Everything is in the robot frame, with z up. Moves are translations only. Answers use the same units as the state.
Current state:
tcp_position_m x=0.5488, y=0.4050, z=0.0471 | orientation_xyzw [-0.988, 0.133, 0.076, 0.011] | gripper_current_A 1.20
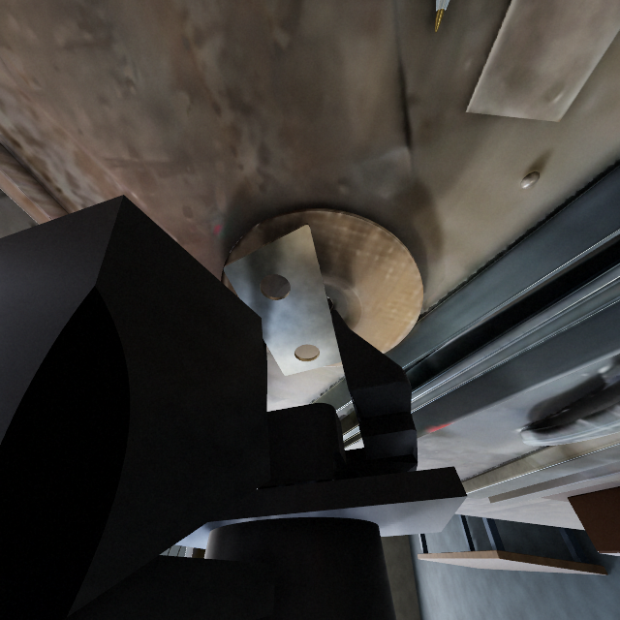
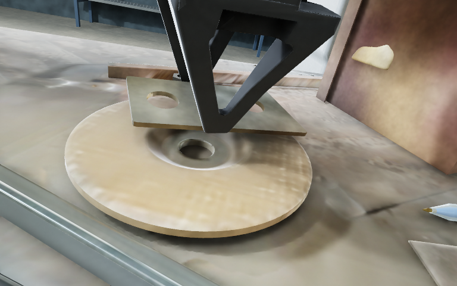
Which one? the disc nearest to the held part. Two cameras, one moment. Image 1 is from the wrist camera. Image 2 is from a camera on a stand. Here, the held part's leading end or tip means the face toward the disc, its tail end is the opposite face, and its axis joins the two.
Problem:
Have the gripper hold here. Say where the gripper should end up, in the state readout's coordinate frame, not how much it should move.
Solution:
x=0.5488, y=0.4050, z=0.0471
